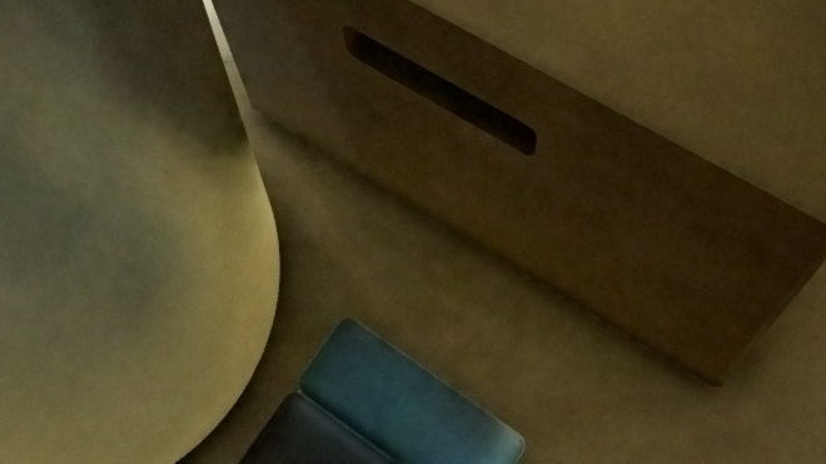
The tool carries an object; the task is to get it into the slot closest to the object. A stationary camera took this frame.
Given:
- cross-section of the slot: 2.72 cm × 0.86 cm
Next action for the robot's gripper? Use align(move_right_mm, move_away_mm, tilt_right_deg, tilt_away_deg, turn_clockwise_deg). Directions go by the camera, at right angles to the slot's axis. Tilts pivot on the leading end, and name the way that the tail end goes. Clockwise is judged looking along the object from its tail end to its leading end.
align(-18.8, -6.5, 1, 0, -6)
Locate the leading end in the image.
x=434, y=377
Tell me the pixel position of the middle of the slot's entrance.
x=437, y=90
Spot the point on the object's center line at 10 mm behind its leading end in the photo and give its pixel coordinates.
x=386, y=448
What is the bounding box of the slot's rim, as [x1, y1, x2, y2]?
[341, 21, 537, 159]
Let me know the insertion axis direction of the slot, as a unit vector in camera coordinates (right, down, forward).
[0.58, -0.77, 0.26]
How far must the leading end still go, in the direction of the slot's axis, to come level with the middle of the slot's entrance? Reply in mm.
27.8 mm
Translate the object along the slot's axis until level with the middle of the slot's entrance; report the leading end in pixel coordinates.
x=557, y=191
